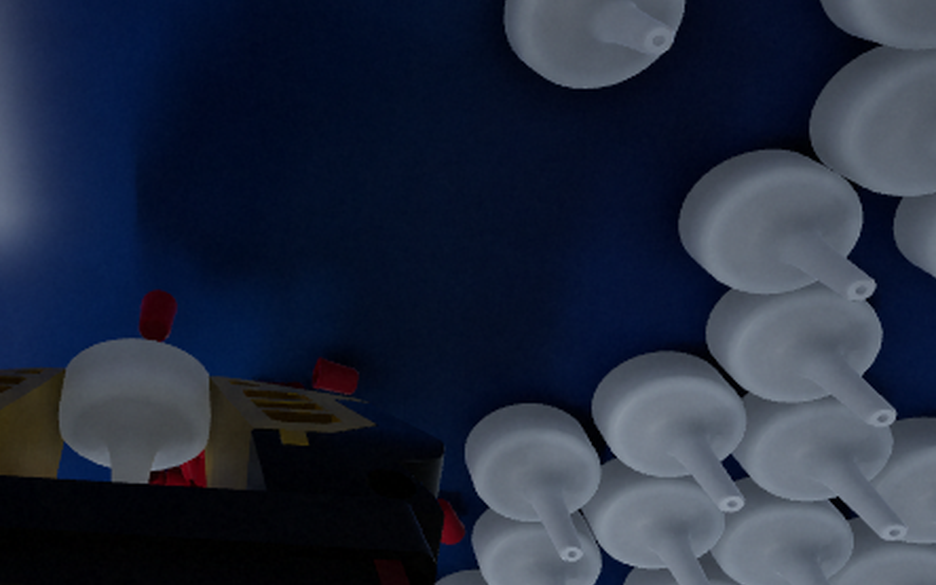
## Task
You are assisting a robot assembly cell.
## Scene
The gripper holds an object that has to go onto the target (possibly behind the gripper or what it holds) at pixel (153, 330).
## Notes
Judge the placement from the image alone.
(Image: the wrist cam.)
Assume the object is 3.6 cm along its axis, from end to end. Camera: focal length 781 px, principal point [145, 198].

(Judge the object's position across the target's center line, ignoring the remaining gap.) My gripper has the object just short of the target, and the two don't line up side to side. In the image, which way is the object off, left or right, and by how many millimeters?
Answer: Left, 1 mm
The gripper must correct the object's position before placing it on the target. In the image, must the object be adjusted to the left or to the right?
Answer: To the right
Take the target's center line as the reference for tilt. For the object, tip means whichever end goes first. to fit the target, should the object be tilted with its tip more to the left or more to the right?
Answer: right
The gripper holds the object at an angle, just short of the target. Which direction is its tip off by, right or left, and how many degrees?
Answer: Left, 7 degrees
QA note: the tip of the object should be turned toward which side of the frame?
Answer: Right
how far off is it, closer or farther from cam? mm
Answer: farther, 10 mm
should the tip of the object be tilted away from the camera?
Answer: yes
